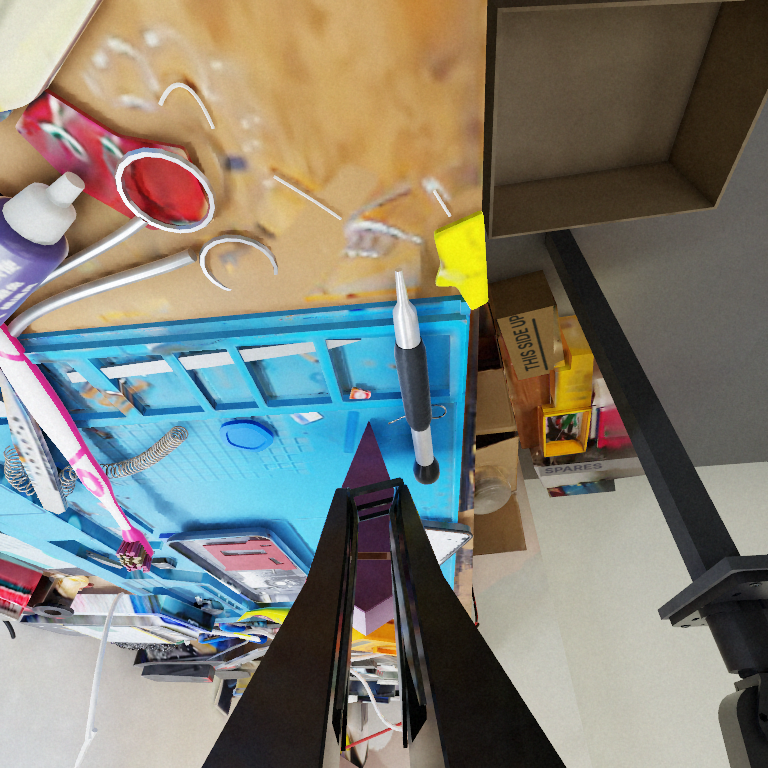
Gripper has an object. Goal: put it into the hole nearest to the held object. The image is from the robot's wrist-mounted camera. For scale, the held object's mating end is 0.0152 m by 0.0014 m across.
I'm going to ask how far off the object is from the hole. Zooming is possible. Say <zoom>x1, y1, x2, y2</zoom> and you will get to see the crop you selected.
<zoom>280, 440, 440, 600</zoom>
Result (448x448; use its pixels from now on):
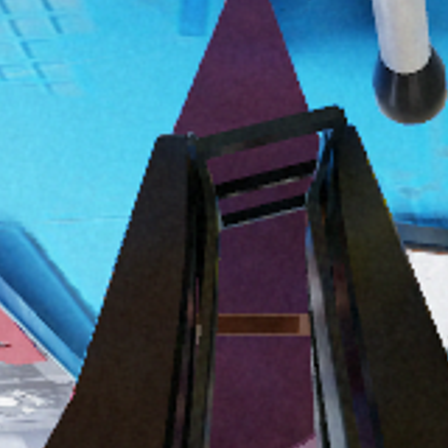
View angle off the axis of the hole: 18 degrees
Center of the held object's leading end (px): (268, 212)
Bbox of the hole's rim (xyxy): [181, 315, 299, 333]
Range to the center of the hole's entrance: 18.2 cm

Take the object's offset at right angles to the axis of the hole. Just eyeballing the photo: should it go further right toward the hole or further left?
It should go further left.
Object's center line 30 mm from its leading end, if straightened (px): (270, 90)

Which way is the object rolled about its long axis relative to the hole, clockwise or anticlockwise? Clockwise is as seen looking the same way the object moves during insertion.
Anticlockwise

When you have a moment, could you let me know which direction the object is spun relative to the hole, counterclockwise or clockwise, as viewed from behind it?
Counterclockwise

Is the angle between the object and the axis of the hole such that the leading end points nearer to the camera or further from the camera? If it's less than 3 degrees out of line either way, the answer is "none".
Further

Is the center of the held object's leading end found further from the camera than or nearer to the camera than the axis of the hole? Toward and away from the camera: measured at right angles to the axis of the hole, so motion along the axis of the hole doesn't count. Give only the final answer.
Further

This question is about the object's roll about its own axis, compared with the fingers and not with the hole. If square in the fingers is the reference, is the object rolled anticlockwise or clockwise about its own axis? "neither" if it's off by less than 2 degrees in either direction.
Anticlockwise
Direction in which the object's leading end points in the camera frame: [-0.02, 0.51, 0.86]
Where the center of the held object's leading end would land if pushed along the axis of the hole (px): (266, 305)
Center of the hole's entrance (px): (241, 324)

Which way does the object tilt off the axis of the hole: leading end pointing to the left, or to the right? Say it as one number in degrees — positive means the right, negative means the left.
0

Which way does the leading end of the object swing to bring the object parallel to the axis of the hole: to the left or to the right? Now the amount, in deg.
0 degrees
